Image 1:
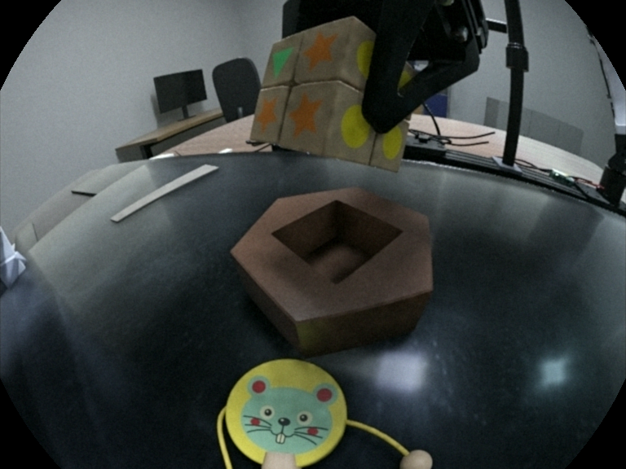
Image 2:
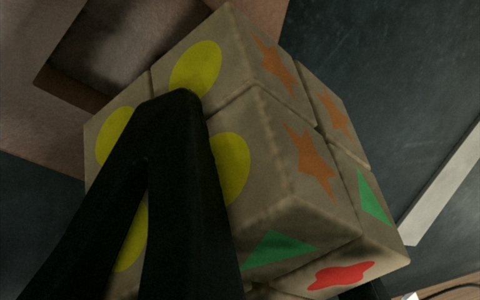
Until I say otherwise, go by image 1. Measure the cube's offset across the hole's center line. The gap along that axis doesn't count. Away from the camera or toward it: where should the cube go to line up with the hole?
Away from it

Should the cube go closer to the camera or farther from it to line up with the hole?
Farther

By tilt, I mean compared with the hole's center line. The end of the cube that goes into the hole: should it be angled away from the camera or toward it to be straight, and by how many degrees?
Away from the camera, 18°

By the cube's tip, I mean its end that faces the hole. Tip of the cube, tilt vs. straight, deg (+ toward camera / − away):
18°

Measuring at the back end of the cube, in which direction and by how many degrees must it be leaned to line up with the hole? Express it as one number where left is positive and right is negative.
+16°

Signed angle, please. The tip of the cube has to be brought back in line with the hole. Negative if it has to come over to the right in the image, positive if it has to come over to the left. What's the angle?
-16°

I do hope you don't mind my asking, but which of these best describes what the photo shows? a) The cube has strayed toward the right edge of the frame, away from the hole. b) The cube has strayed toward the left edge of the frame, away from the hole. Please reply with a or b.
b

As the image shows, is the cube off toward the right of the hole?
No
